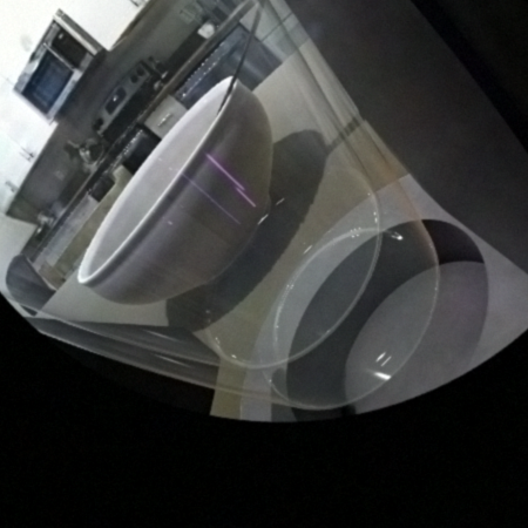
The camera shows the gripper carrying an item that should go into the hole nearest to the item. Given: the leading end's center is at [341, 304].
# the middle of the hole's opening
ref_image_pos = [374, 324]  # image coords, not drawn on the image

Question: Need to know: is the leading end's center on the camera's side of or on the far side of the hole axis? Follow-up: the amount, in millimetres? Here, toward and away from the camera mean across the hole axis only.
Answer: Far side, 5 mm
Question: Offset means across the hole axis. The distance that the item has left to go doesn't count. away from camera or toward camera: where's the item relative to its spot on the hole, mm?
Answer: away from camera, 5 mm
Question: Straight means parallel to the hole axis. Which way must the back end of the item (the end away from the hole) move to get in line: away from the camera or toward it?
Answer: Away from the camera
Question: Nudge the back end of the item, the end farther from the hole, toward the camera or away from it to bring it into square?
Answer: Away from it
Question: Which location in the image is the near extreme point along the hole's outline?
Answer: [458, 379]
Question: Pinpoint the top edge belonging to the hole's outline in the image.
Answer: [444, 221]
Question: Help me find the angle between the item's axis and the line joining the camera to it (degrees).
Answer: 47°
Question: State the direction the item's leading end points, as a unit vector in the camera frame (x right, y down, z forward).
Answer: [0.62, 0.61, 0.50]
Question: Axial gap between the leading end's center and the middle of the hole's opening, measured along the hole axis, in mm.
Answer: 7 mm
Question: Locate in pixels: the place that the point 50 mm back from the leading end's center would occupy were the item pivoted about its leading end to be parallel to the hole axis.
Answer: [156, 166]
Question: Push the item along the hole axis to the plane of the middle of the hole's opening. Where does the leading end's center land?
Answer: [362, 319]
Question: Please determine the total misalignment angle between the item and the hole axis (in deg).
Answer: 8°
